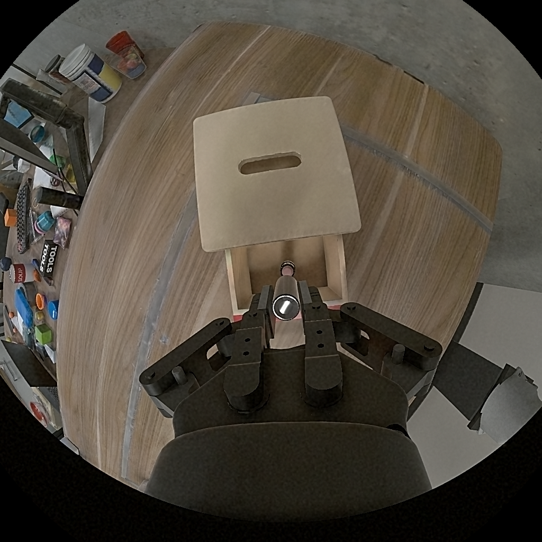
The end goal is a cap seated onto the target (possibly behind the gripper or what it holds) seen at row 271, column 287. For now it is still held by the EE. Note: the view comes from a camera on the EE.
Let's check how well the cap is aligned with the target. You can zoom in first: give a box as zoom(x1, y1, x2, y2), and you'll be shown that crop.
zoom(250, 250, 350, 350)
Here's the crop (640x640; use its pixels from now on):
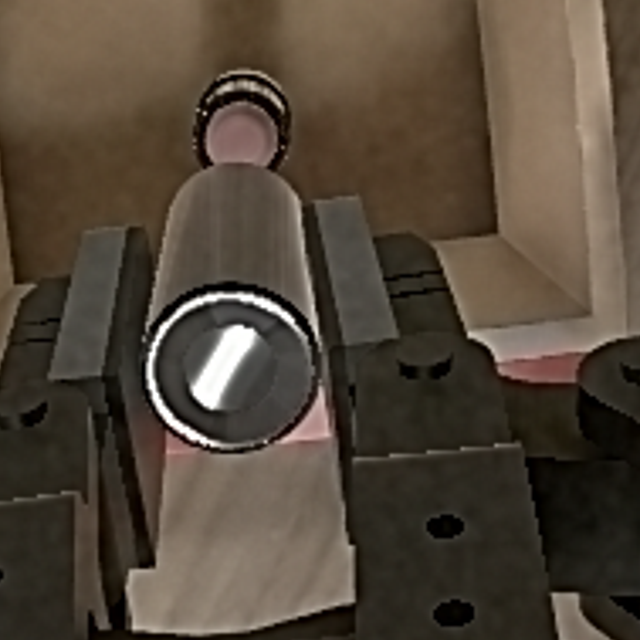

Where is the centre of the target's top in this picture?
(240, 141)

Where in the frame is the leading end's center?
(236, 228)

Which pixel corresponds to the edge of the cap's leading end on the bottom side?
(235, 294)

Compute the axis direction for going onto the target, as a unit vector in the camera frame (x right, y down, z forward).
[0.09, -0.06, 0.99]

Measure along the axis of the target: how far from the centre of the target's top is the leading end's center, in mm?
Hard to tell from nearly end-on: roughly 26 to 50 mm. A look from the side would settle it.

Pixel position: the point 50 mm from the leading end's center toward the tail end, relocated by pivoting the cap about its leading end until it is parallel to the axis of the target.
(226, 291)

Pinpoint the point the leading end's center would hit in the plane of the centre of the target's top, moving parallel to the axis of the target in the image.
(240, 200)

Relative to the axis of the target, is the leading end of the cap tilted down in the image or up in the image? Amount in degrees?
up, 7.2°

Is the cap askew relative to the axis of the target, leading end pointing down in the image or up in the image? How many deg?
up, 7.2°

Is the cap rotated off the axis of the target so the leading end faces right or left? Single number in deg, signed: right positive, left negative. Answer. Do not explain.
-0.7

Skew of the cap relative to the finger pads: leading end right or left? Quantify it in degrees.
right, 0.2°

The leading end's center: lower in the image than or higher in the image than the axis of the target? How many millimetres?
lower, 9.5 mm

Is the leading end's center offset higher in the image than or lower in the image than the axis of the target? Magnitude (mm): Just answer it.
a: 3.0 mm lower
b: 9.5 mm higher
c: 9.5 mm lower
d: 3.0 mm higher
c

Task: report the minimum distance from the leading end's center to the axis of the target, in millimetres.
9.5 mm
